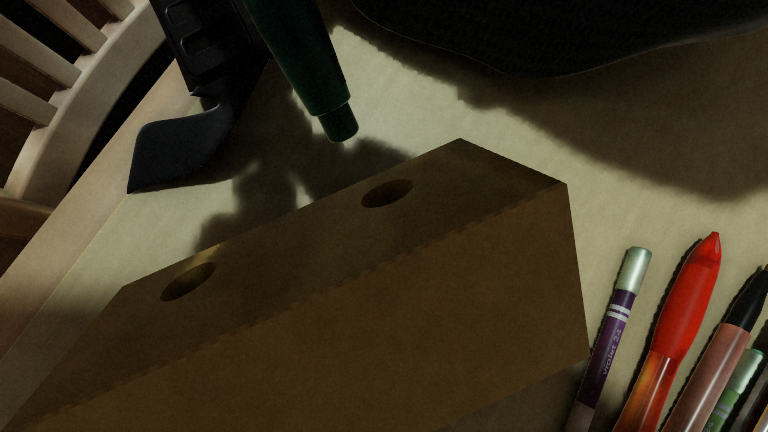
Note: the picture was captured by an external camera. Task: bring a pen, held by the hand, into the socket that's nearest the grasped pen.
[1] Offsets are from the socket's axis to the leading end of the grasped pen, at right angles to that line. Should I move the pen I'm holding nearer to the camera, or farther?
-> I should move it nearer.
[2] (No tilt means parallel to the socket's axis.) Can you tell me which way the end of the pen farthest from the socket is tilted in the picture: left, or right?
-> Left
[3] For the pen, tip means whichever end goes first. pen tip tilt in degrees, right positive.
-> 3
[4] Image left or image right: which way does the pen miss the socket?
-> Image left
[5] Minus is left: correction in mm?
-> 3.9 mm
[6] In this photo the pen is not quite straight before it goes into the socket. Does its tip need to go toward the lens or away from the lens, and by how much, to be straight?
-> Toward the lens, 2°
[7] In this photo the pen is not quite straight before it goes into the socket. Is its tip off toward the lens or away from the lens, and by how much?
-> Away from the lens, 2°
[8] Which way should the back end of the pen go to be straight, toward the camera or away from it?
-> Away from the camera, by 2°.
